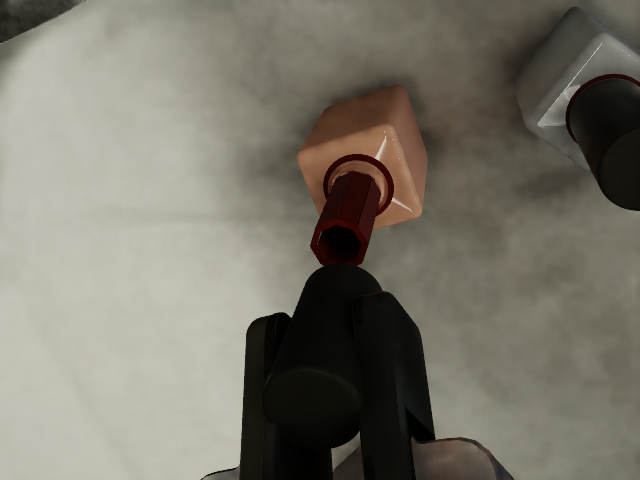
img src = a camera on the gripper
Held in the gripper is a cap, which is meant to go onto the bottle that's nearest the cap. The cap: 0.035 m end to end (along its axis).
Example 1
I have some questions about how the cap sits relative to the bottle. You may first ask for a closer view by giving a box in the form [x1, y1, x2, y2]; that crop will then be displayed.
[190, 130, 540, 480]
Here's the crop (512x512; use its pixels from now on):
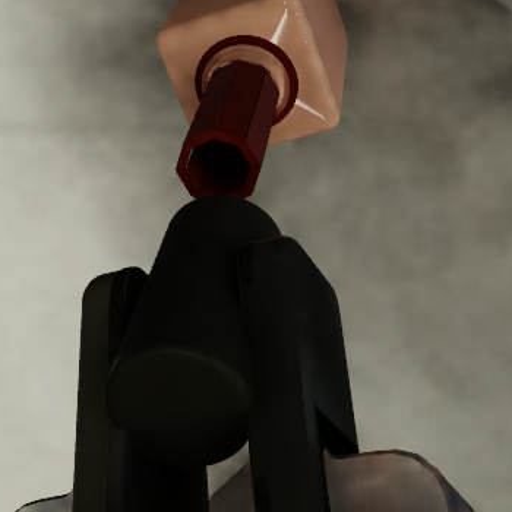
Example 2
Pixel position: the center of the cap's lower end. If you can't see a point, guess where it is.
[224, 246]
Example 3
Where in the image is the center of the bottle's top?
[218, 168]
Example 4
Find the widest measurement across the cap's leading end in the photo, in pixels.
120
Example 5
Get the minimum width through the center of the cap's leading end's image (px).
101
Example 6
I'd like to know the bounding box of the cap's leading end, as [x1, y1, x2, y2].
[165, 193, 284, 297]
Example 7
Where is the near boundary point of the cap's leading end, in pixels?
[240, 196]
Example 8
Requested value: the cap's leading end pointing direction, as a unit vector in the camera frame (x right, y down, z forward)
[0.18, -0.44, 0.88]
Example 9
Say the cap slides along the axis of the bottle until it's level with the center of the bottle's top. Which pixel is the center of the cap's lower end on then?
[235, 209]
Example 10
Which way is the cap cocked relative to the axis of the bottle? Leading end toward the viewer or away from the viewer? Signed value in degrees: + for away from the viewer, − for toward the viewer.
0.8
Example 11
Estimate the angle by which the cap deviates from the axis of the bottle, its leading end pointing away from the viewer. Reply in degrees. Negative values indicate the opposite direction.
0.8
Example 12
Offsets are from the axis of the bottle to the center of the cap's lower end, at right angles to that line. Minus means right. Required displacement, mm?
4.2 mm
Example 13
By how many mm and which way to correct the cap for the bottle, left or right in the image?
4.2 mm left
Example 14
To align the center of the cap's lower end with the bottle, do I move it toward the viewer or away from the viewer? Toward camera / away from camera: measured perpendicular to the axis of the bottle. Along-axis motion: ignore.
toward
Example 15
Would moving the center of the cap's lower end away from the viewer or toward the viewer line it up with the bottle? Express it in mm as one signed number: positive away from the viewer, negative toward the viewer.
-5.9
